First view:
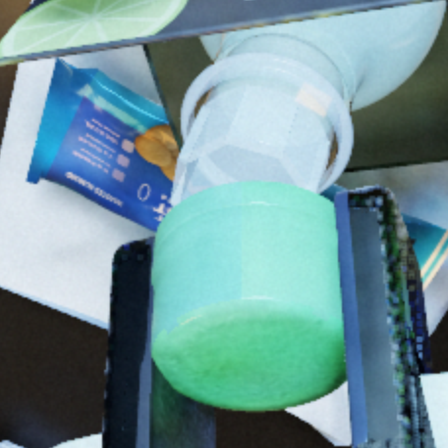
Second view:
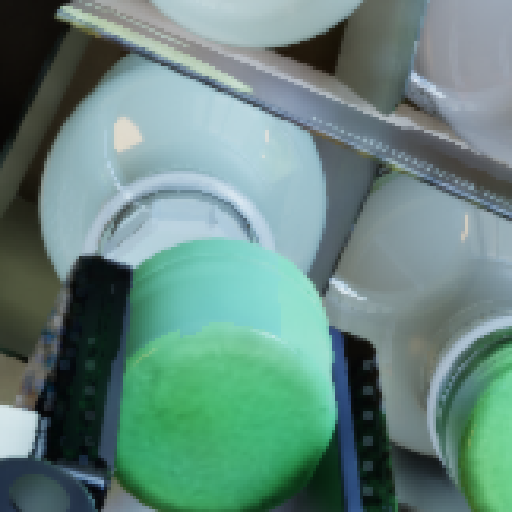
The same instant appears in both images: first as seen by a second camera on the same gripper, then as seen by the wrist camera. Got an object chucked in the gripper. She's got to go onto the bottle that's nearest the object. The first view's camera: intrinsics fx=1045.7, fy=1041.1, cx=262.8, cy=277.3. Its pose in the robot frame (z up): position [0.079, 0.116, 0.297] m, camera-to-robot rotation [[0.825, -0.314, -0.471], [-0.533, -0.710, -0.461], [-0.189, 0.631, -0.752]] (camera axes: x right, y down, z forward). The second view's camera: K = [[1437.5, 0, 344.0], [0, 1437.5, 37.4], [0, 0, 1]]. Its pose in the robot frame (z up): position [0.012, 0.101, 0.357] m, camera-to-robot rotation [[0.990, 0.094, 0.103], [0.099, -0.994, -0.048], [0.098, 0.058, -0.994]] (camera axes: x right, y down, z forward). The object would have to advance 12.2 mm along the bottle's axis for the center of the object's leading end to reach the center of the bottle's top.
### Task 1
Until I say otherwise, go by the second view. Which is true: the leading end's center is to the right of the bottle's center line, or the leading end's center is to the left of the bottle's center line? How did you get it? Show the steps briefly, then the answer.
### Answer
Leading end at [214, 337], bottle at [176, 300]
Gap along the axis ≈ 12.2 mm
Pushed straight on, it lands at [214, 310]
Its miss has a component of 37.1 px right
Scale that way ≈ 8.21 px/mm
Offset = 37.1 / 8.21 = 4.5 mm
=> right
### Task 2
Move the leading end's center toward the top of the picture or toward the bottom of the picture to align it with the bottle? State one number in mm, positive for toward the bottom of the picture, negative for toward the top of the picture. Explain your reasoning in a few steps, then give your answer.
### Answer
Leading end at [214, 337], bottle at [176, 300]
Gap along the axis ≈ 12.2 mm
Pushed straight on, it lands at [214, 310]
Its miss has a component of 11.7 px toward the bottom of the picture
Scale that way ≈ 8.06 px/mm
Offset = 11.7 / 8.06 = 1.5 mm
=> -1.5
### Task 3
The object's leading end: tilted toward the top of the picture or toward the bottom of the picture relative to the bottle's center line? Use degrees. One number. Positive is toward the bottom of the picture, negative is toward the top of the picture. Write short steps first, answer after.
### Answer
Leading end at [214, 337]
10 mm back along its center line: [216, 387]
If it were straight, that would be at [215, 361]
The difference has a component of 27.5 px toward the bottom of the picture
At about 9.15 px/mm, that's 27.5 / 9.15 = 3.0 mm
Its rear end leans asin(3.0 / 10) = 17° that way, so its leading end points toward the top of the picture
=> -17
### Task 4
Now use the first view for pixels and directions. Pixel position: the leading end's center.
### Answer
[255, 247]
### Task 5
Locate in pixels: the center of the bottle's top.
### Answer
[241, 199]
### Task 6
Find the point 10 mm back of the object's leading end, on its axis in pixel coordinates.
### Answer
[256, 311]
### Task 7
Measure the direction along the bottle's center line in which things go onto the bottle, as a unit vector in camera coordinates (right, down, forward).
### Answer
[0.19, -0.63, 0.75]
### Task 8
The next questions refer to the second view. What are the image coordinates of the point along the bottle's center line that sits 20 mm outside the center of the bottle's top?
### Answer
[173, 344]
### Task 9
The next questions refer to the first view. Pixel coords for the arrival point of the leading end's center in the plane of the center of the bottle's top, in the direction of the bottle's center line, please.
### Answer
[273, 193]
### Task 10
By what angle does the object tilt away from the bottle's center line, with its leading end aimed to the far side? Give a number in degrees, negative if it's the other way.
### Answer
-10
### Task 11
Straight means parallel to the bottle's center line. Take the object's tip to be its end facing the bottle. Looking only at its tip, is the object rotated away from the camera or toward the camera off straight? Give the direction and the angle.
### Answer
Toward the camera, 10°
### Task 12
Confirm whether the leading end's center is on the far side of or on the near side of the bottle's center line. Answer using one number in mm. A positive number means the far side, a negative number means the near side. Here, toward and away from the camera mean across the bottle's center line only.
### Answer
-2.8
